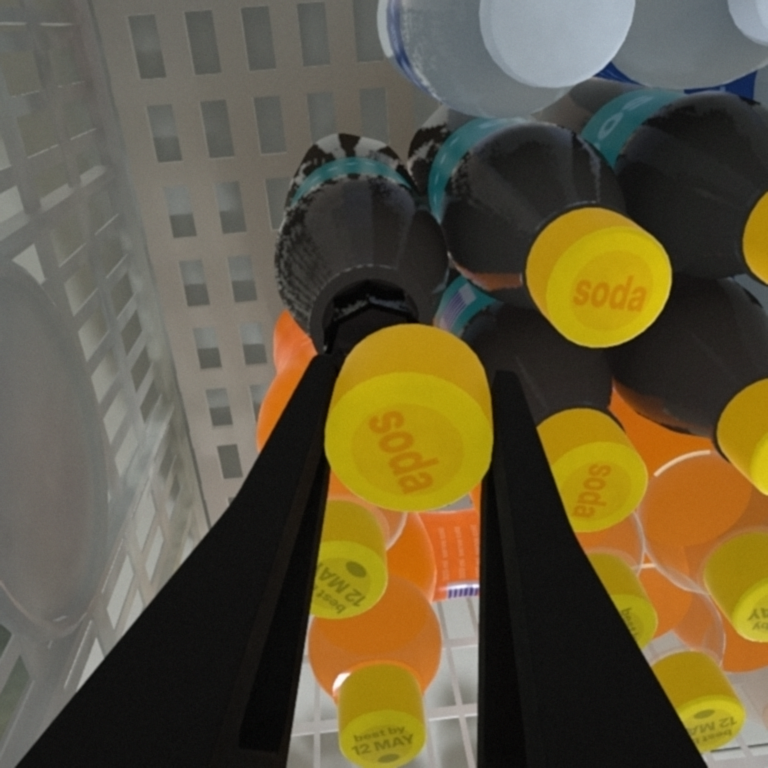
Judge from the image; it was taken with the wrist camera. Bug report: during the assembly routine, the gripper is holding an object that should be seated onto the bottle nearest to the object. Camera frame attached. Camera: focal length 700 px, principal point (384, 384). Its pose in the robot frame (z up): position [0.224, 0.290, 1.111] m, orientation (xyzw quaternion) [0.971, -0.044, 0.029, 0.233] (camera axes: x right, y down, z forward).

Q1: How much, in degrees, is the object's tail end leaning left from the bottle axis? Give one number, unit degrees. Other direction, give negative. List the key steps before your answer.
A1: Leading end at (412, 392)
10 mm back along its center line: (410, 421)
If it were straight, that would be at (419, 418)
The difference has a component of 9.3 px left
At about 5.8 px/mm, that's 9.3 / 5.8 = 1.6 mm
Its tail end leans asin(1.6 / 10) = 9° that way, so its leading end points right
So: 9
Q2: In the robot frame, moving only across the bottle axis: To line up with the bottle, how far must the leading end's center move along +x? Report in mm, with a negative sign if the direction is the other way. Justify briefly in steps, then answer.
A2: Move right ≈ -5.7 mm, along [0.99, 0.11, 0.00]
Move to the far side ≈ 3.3 mm, along [0.11, -0.99, 0.00]
x: -5.7 × 0.99 + 3.3 × 0.11 = -5.3 mm
So: -5.3
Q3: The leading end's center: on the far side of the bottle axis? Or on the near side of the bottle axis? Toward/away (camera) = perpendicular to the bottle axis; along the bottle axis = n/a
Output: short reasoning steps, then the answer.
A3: Leading end at (412, 392), bottle at (375, 351)
Gap along the axis ≈ 28.3 mm
Pushed straight on, it lands at (398, 333)
Its miss has a component of 13.4 px to the near side
Scale that way ≈ 4.12 px/mm
Offset = 13.4 / 4.12 = 3.3 mm
So: near side
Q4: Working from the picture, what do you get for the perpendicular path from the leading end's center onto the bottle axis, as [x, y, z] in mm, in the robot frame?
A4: [-5.3, -3.9, 0.0]
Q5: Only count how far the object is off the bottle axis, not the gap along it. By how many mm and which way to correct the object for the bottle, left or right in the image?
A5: 5.7 mm left
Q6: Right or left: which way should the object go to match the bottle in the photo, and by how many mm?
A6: Left, 5.7 mm
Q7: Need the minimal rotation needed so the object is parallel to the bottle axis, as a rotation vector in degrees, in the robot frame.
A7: [-2, 9, 0]
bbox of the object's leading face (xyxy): [337, 323, 487, 453]
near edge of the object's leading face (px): (399, 324)
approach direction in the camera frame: [-0.08, -0.45, 0.89]
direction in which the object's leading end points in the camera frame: [0.08, -0.49, 0.87]
